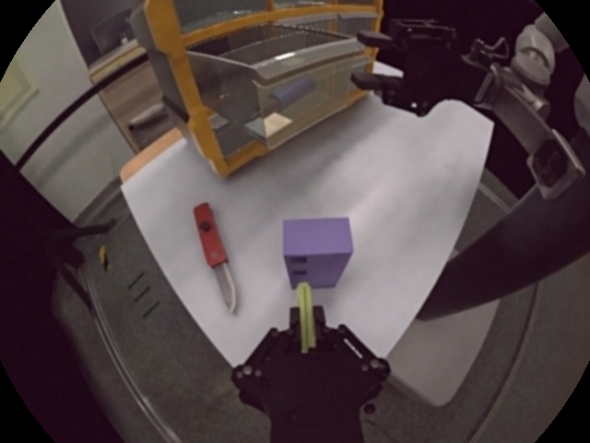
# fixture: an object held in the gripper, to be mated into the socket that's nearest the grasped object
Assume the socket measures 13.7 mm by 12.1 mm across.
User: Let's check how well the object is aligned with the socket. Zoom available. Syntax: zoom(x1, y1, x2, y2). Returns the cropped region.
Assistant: zoom(260, 250, 360, 350)
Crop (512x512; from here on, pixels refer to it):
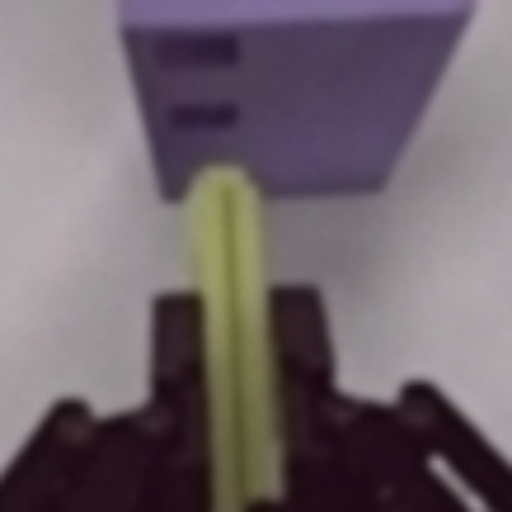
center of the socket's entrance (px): [201, 116]
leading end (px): [218, 173]
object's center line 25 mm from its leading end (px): [226, 326]
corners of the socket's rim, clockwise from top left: [162, 105], [237, 102], [237, 127], [166, 129]

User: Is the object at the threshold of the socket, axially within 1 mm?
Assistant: no
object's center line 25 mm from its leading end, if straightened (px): [223, 325]
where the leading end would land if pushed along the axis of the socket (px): [216, 114]

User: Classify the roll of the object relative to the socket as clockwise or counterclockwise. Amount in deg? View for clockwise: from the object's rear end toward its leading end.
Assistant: Unclear from this view: somewhere between 29° clockwise and 2° counterclockwise. I'd look again from closer, or from another side.

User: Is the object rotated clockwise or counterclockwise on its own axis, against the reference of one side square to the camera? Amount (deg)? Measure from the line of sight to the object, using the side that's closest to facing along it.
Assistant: Hard to tell from this view: somewhere between 33° clockwise and 2° clockwise. I'd look again from closer, or from another side.

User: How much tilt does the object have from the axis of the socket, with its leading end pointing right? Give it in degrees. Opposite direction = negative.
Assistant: -1

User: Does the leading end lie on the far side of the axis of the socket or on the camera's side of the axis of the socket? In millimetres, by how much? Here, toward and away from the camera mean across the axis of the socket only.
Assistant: Unclear from this view: probably between 6.0 mm to the camera's side and 6.0 mm to the far side. A closer look or another angle would help.

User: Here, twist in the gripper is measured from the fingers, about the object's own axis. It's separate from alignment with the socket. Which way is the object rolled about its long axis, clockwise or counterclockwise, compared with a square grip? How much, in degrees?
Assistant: Can't tell exactly from this view: somewhere between 29° clockwise and 2° counterclockwise. I'd look again from closer, or from another side.

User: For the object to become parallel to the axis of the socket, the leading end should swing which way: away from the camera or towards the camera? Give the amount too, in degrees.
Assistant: 1° away
